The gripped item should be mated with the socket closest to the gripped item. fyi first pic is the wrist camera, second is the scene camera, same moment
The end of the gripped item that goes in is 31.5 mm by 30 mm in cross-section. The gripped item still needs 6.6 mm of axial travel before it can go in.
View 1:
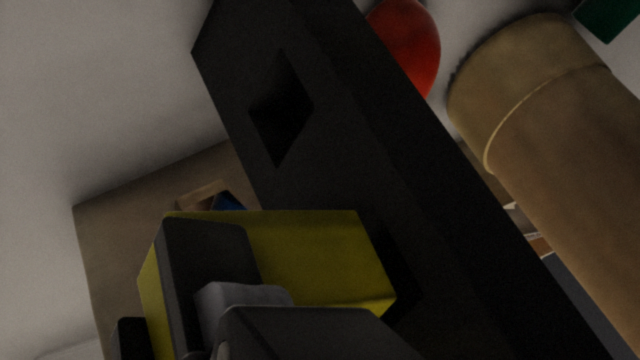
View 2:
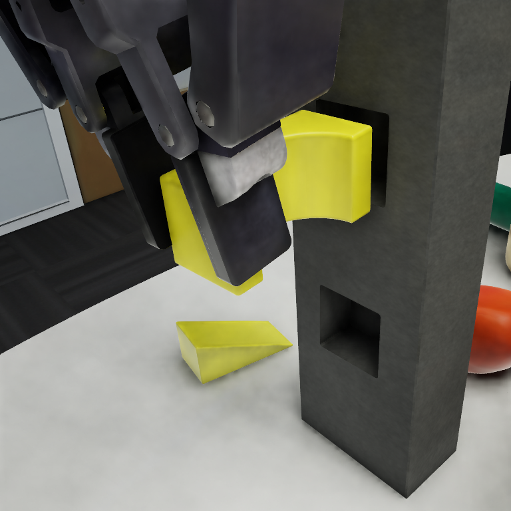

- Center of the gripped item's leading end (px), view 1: (353, 279)
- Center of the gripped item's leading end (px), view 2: (336, 160)
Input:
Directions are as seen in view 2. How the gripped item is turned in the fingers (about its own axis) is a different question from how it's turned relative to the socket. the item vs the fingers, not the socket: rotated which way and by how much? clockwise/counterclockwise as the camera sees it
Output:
clockwise, 7.8°
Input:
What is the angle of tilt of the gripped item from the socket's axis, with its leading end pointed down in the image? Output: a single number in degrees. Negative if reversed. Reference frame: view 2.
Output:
-3.7
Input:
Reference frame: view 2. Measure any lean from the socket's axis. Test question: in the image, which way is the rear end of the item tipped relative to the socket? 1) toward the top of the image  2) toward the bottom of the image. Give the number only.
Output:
2
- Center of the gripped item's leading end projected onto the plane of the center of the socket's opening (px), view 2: (349, 154)
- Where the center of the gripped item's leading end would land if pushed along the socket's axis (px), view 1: (369, 277)
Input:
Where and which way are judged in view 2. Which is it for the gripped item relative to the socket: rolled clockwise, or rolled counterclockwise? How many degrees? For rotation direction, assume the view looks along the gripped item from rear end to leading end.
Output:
Clockwise, 1.5°
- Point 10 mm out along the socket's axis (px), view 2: (329, 162)
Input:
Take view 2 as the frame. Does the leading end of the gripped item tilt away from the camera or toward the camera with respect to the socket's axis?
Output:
Away
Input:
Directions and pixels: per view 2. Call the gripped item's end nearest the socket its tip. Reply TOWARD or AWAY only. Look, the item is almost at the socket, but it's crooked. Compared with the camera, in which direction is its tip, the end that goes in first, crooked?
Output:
AWAY
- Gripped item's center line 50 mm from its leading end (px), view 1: (199, 295)
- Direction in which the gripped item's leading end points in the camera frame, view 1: [0.82, 0.01, 0.57]
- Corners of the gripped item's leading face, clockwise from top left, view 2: (301, 106), (374, 125), (371, 214), (305, 189)
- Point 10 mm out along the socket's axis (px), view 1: (346, 281)
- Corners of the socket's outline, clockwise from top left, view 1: (373, 204), (426, 295), (367, 352), (323, 264)
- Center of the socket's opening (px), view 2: (349, 153)
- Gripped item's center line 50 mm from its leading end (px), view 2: (225, 222)
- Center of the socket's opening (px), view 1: (370, 278)
